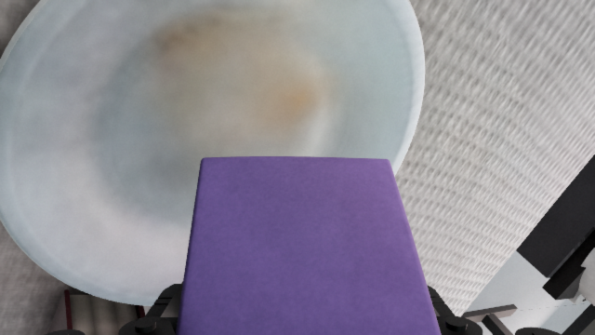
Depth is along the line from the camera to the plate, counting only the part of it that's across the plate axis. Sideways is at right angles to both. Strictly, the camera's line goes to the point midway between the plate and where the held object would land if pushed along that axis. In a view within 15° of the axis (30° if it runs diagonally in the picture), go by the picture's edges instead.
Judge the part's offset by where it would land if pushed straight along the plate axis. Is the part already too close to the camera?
No

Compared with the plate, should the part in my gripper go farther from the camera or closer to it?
It should go closer to the camera.

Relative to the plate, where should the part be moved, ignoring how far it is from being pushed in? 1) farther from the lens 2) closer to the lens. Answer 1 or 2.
2

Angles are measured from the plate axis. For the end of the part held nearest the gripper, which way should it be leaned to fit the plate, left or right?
right

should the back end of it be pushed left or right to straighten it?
right

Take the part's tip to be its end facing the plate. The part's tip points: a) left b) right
b

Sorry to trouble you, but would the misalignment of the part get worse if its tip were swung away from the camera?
No

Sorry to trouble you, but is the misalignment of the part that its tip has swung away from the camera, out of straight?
No

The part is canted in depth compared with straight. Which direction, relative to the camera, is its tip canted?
Toward the camera

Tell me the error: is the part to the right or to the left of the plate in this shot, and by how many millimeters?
To the right, 6 millimeters

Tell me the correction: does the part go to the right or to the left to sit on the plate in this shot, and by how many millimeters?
To the left, 6 millimeters

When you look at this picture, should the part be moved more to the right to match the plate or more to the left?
left
